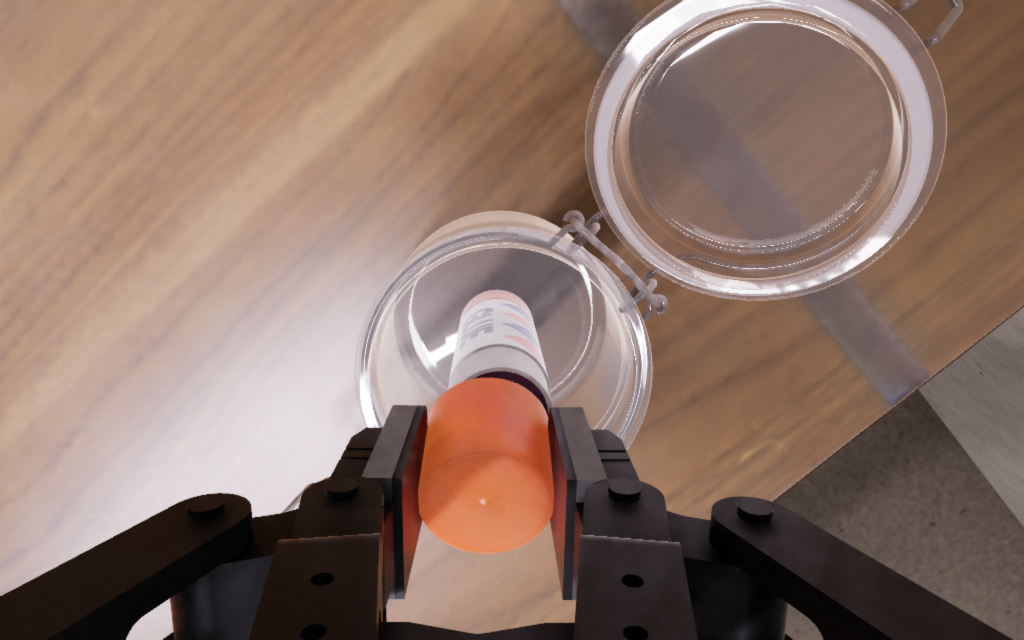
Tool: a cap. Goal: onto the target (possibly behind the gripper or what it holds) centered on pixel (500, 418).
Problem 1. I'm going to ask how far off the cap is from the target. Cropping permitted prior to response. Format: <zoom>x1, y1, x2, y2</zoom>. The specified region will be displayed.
<zoom>340, 350, 590, 600</zoom>
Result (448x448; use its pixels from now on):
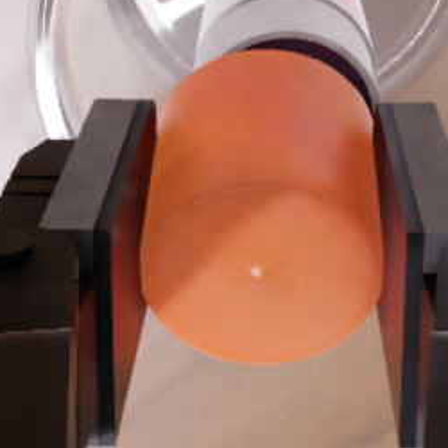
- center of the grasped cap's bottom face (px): (265, 141)
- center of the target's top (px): (286, 123)
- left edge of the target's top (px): (189, 125)
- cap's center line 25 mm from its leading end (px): (261, 280)
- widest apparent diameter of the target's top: 193 px
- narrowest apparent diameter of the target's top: 180 px
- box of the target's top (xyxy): [190, 31, 383, 212]
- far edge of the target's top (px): (288, 213)
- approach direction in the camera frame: [-0.03, -0.22, 0.98]
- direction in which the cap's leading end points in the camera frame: [-0.01, -0.46, 0.89]
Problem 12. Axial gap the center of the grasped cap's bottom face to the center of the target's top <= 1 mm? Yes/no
no
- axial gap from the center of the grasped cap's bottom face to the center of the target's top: 7.7 mm
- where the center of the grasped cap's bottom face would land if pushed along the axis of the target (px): (265, 120)
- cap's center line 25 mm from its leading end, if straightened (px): (265, 227)
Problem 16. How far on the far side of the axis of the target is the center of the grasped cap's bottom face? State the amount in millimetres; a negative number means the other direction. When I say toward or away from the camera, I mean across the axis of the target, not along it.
-0.5
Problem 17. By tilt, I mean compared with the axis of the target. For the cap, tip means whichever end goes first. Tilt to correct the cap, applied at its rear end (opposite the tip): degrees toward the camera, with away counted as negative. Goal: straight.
15°
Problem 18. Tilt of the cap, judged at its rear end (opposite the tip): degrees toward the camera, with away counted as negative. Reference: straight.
-15°
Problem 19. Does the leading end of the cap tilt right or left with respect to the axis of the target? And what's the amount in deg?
right, 1 degree
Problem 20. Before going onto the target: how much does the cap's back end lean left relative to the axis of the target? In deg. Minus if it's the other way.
1
